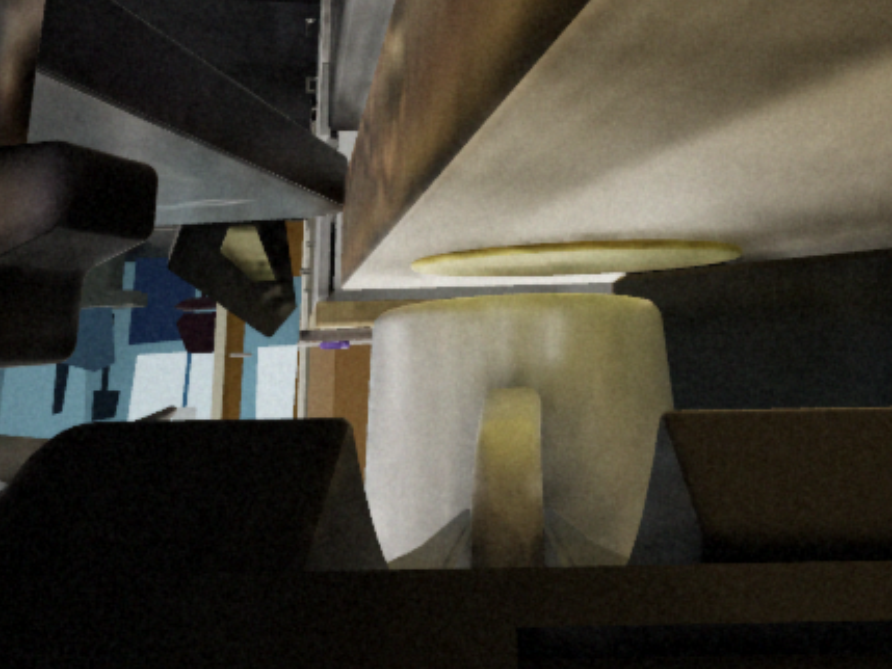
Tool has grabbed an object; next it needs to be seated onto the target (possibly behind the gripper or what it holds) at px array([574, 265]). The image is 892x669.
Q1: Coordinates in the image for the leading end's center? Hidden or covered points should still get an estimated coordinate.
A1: [516, 309]
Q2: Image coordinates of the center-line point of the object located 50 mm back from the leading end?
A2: [525, 525]
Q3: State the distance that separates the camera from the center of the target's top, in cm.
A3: 18.0 cm
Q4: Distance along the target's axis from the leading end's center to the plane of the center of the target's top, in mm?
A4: 8.3 mm
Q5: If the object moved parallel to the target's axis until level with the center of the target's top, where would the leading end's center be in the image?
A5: [515, 276]
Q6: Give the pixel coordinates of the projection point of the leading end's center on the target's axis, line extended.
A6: [576, 303]
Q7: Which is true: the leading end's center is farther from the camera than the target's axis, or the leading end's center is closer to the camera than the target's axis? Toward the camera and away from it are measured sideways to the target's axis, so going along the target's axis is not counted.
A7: Farther
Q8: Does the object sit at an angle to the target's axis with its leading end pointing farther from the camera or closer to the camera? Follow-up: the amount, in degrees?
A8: Farther, 4.5°
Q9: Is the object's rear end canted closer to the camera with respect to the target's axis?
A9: Yes
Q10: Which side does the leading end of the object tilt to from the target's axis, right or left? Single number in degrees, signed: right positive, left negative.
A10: -0.3
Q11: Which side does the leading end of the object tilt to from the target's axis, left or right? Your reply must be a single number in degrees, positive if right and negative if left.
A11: -0.3
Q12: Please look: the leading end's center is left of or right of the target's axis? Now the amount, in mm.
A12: Left, 14.4 mm
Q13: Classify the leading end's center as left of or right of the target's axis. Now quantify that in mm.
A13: Left, 14.4 mm
